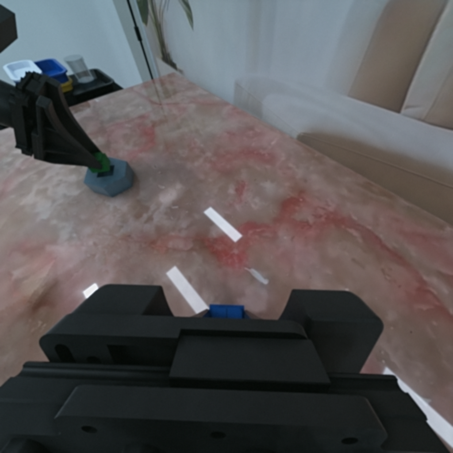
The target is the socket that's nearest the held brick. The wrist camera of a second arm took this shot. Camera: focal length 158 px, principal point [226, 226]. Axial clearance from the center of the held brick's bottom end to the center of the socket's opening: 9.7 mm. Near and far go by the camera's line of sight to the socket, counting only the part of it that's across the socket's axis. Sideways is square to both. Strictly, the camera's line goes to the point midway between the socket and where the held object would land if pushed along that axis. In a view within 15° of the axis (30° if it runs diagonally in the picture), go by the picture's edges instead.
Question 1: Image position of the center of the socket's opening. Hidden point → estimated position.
[105, 171]

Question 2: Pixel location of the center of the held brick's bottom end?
[101, 166]

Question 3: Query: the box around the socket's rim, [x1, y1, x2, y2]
[96, 164, 114, 177]

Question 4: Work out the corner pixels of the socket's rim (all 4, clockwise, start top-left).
[99, 167], [114, 164], [112, 175], [96, 177]

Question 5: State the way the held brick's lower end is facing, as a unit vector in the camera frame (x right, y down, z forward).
[-0.05, 0.49, 0.87]

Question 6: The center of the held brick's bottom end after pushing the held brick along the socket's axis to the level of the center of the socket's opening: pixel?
[104, 170]

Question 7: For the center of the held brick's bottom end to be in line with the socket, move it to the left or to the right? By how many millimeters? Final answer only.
0.5 mm right

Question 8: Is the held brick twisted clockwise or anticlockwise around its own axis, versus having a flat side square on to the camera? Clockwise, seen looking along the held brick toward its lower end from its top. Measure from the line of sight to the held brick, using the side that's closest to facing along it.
Clockwise

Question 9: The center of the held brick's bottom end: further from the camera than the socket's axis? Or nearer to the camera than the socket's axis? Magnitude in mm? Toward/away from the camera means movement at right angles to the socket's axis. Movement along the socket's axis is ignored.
Unclear from this view: probably between 4.0 mm nearer and 10.0 mm further. I'd look again from closer, or from another side.

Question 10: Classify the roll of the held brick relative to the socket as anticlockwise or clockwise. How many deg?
4° anticlockwise
